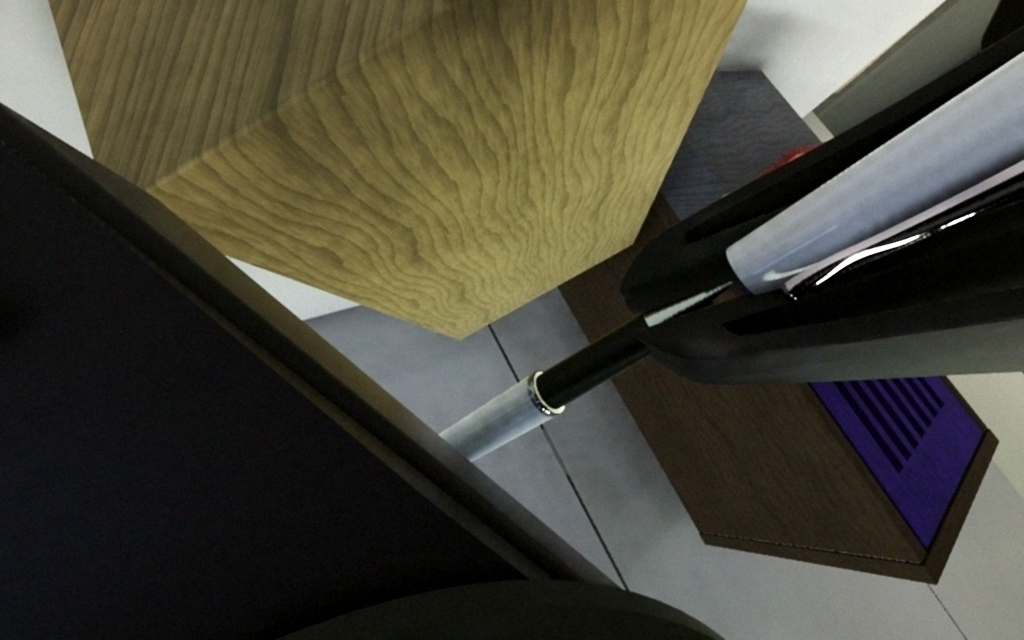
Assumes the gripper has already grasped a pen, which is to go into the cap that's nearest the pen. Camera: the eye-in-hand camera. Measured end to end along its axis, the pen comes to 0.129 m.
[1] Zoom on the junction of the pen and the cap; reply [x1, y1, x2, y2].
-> [560, 130, 820, 390]
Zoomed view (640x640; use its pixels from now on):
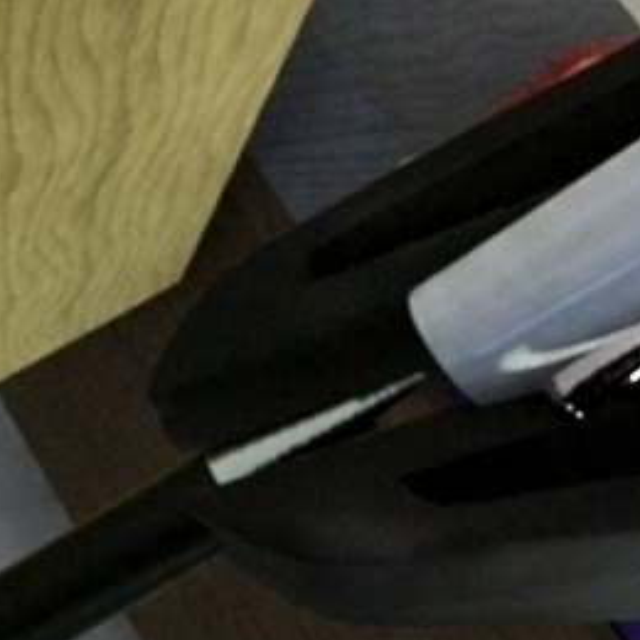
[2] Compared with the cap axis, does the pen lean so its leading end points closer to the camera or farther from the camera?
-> Farther
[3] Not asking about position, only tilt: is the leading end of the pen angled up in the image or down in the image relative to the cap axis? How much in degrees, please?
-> 0°
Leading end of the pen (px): (426, 374)
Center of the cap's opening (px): (463, 352)
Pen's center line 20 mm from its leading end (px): (142, 543)
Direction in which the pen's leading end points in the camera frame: [0.69, -0.53, -0.49]
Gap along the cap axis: 2.1 mm
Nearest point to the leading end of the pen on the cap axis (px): (429, 372)
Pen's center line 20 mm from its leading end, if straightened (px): (172, 523)
